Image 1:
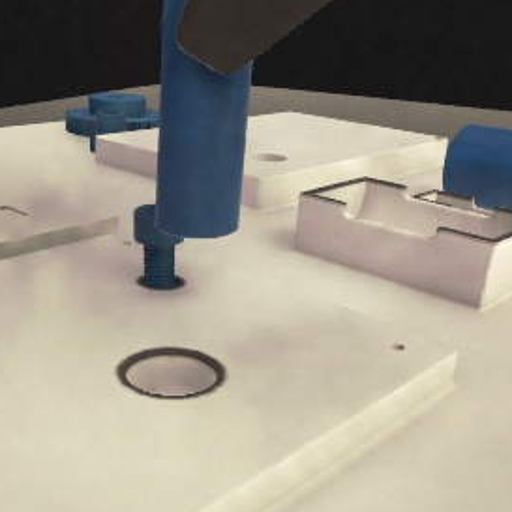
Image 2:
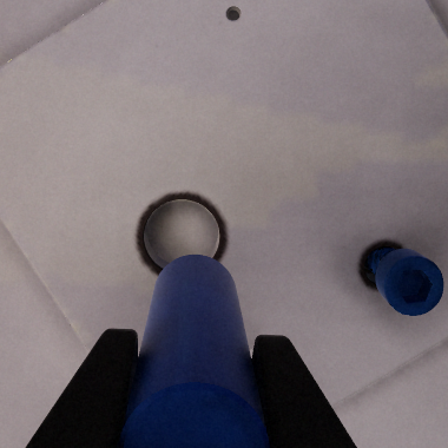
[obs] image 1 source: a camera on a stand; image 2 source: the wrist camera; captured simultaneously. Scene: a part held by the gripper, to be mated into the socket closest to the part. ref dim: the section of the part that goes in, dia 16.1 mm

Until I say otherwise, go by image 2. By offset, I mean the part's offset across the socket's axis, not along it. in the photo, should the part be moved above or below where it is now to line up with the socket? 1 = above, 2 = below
1
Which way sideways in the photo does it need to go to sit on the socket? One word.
left
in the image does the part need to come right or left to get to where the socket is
left
